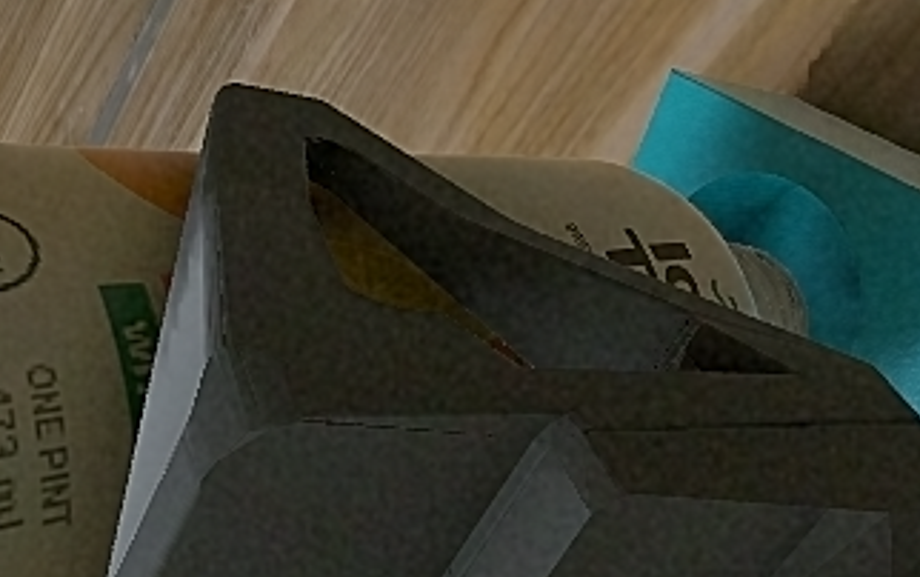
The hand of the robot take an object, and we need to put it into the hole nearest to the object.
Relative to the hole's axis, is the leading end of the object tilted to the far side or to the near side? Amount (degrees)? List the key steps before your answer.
Leading end at [738, 322]
50 mm back along its center line: [592, 349]
If it were straight, that would be at [585, 332]
The difference has a component of 5.5 px to the near side
At about 4.37 px/mm, that's 5.5 / 4.37 = 1.3 mm
Its rear end leans asin(1.3 / 50) = 1° that way, so its leading end points to the far side
So: far side, 1 deg

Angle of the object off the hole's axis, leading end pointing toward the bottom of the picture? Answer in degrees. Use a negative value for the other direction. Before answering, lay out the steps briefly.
Leading end at [738, 322]
50 mm back along its center line: [592, 349]
If it were straight, that would be at [585, 332]
The difference has a component of 17.0 px toward the bottom of the picture
At about 5.74 px/mm, that's 17.0 / 5.74 = 3.0 mm
Its rear end leans asin(3.0 / 50) = 3° that way, so its leading end points toward the top of the picture
So: -3
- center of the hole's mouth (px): [747, 292]
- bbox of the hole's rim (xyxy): [649, 172, 861, 415]
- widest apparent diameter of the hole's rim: 244 px
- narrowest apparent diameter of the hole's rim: 210 px
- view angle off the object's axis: 31 deg
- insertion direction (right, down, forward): [0.69, 0.07, 0.72]
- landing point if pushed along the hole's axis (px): [741, 322]
